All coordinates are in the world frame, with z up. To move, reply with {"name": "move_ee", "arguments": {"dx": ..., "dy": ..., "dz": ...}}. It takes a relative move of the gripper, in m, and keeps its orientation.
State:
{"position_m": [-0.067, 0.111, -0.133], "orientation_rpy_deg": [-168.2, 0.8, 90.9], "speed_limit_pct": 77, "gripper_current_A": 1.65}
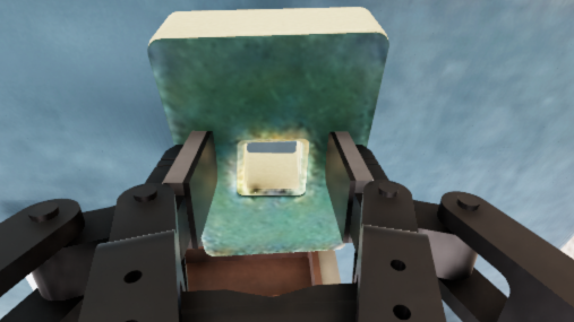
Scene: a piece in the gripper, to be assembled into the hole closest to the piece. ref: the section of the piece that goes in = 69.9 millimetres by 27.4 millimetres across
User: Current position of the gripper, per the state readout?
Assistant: [-0.067, 0.111, -0.133]
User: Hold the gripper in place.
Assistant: {"name": "move_ee", "arguments": {"dx": 0.000, "dy": 0.000, "dz": 0.000}}
